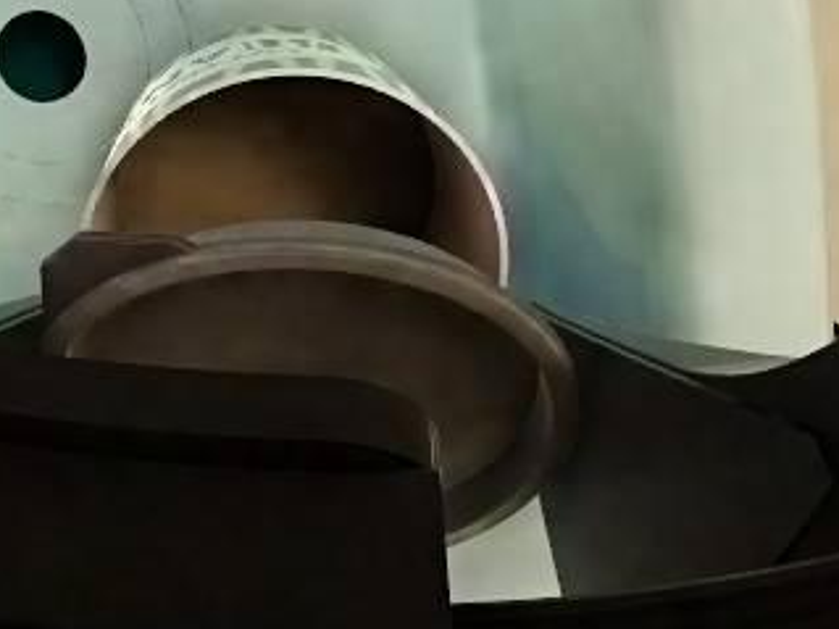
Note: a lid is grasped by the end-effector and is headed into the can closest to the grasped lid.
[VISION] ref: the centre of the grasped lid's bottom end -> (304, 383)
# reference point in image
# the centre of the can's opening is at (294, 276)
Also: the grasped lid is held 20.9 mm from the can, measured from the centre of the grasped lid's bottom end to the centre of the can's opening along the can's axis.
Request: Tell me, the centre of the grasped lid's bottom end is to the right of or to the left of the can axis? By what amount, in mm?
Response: 1.5 mm left
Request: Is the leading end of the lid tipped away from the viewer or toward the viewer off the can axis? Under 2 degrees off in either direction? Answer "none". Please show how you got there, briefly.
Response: If it were straight, the lid would be seen about 26° from end-on
It's seen about 50° from end-on
Its rear end leans 50 - 26 = 24° away from the viewer, so its leading end points toward the viewer
Answer: toward
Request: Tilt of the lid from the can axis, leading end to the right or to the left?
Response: right
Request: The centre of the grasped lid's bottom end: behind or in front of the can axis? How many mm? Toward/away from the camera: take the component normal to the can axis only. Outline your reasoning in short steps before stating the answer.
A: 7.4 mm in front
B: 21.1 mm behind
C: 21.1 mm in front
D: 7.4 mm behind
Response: Leading end at (304, 383), can at (294, 276)
Gap along the axis ≈ 20.9 mm
Pushed straight in, it lands at (293, 323)
Its miss has a component of 46.4 px away from the viewer
Scale that way ≈ 6.3 px/mm
Offset = 46.4 / 6.3 = 7.4 mm
Answer: D
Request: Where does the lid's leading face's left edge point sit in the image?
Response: (81, 385)
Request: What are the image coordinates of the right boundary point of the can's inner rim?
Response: (499, 234)
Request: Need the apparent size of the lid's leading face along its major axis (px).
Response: 462
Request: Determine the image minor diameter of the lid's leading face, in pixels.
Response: 285
